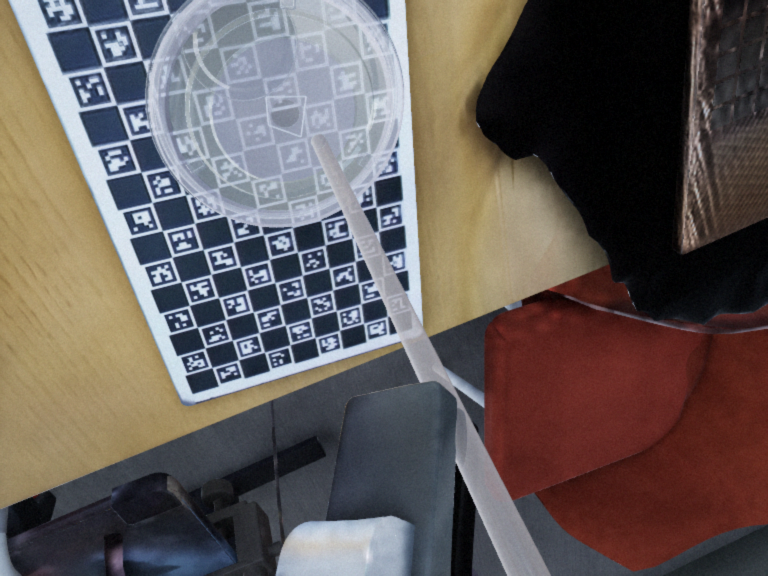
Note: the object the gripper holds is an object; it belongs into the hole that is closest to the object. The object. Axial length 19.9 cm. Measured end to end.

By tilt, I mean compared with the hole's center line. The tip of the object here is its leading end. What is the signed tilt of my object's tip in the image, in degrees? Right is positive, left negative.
3°
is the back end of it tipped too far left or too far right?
left
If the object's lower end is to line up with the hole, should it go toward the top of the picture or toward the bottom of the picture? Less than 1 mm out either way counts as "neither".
up
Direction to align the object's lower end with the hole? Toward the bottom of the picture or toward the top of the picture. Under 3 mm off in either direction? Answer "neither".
up
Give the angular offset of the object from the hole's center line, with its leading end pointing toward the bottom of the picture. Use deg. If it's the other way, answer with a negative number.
-1
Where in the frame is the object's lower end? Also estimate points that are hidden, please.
(318, 141)
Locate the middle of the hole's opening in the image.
(289, 114)
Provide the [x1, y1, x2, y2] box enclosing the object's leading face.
[311, 133, 326, 148]
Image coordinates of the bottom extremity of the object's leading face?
(319, 148)
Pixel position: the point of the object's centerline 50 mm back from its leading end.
(346, 199)
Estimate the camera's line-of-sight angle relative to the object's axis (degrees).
23°
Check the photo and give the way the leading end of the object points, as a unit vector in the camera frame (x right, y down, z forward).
[-0.26, -0.56, 0.78]
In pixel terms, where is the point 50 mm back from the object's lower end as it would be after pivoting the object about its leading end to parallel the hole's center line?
(354, 196)
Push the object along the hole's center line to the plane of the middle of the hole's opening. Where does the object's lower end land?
(310, 128)
